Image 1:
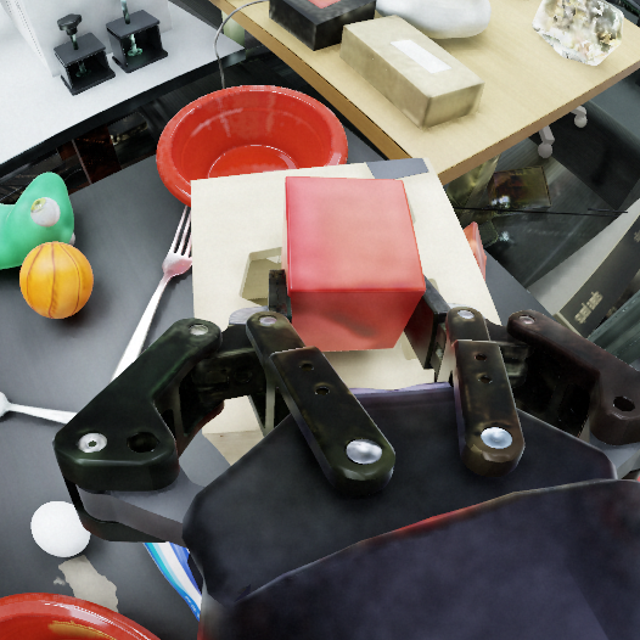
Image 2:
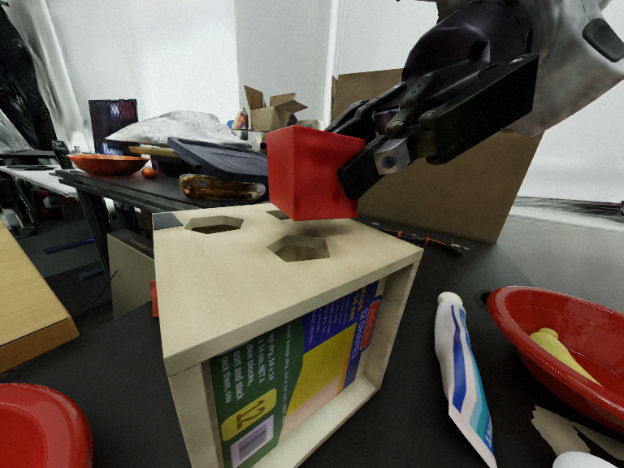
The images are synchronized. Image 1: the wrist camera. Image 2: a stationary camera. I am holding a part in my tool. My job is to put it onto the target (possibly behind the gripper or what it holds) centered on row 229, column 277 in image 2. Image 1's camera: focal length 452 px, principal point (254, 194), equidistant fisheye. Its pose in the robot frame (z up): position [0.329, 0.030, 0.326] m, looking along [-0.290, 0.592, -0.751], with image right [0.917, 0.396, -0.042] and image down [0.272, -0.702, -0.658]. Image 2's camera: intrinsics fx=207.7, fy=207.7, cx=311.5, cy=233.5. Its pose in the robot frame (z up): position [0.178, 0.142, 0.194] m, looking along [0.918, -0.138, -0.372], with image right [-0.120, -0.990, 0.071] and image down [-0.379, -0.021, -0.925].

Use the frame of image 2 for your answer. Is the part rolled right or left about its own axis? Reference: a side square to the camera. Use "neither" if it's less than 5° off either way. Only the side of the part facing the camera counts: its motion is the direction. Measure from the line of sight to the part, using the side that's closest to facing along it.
right

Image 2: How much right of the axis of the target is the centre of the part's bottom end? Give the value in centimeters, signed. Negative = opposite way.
2.33

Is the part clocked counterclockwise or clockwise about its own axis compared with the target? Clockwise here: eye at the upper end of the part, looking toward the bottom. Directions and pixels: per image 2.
clockwise

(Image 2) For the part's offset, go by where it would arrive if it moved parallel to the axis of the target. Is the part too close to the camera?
No.

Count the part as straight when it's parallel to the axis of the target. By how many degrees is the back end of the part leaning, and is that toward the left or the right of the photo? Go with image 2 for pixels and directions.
3°, toward the right.

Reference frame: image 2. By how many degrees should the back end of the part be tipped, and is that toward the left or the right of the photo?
3°, toward the left.

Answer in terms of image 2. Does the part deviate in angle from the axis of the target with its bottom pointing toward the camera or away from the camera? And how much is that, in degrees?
toward, 1°
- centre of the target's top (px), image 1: (341, 271)
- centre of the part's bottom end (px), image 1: (335, 299)
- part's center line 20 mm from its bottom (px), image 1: (340, 277)
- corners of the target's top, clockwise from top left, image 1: (190, 179), (427, 155), (521, 376), (199, 436)
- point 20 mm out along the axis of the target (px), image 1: (347, 247)
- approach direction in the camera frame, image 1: [0.04, 0.66, 0.75]
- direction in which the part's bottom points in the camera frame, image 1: [0.05, 0.62, 0.78]
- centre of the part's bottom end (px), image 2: (311, 209)
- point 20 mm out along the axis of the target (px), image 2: (277, 201)
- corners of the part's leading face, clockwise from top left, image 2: (268, 202), (322, 201), (357, 218), (294, 221)
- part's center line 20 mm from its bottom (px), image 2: (314, 180)
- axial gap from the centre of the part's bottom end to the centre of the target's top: 1.44 cm
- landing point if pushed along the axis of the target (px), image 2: (309, 228)
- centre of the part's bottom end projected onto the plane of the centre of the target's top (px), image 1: (332, 314)
